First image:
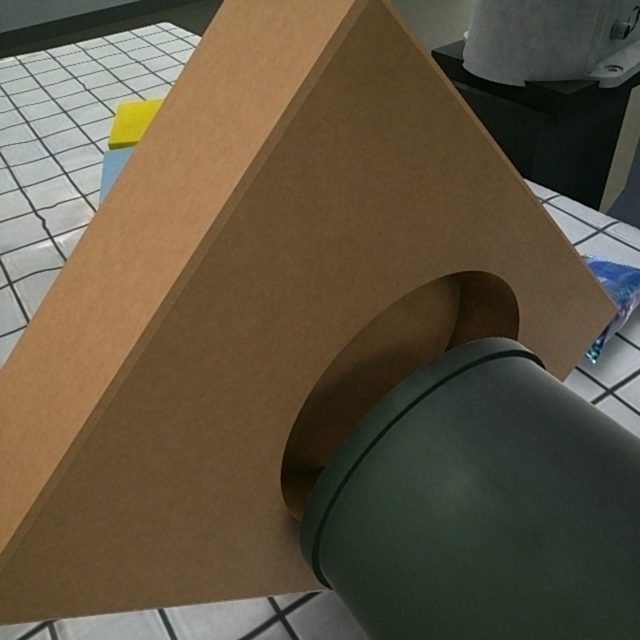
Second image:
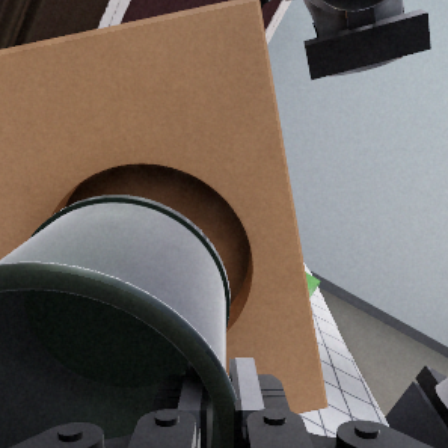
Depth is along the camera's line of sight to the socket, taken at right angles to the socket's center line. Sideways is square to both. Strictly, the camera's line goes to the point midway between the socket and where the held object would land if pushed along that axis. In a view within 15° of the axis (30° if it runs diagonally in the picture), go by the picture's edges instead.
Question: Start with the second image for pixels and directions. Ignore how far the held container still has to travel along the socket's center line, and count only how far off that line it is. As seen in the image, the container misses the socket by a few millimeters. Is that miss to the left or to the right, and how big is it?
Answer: To the left, 4.6 mm

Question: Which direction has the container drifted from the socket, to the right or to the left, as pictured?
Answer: It has drifted to the left.

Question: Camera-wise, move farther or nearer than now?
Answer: Nearer

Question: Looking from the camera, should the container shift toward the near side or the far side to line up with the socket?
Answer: Near side
